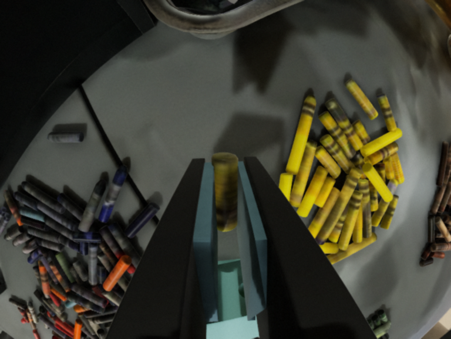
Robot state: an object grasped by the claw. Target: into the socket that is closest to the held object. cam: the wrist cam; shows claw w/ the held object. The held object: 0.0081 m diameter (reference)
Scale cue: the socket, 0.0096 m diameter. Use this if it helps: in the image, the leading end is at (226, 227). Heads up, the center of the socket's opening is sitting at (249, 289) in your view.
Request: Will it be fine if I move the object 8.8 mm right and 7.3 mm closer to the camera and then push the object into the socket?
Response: Yes. It's already straight, so go ahead.
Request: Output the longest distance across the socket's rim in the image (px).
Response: 23
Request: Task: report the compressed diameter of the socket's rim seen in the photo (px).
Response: 18
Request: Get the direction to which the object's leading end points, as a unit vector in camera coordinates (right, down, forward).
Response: [0.01, 0.92, 0.38]
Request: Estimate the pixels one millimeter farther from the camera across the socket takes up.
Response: 1.9
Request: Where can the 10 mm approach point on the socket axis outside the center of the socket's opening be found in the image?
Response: (250, 275)
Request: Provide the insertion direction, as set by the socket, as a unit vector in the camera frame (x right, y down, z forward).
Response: [0.05, 0.92, 0.40]
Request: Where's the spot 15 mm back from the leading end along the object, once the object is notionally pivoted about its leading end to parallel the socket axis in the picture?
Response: (224, 191)
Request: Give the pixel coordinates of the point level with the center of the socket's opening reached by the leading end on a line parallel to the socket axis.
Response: (229, 276)
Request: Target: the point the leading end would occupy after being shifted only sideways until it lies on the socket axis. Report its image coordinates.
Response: (251, 240)
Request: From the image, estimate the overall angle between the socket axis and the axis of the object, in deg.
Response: 2
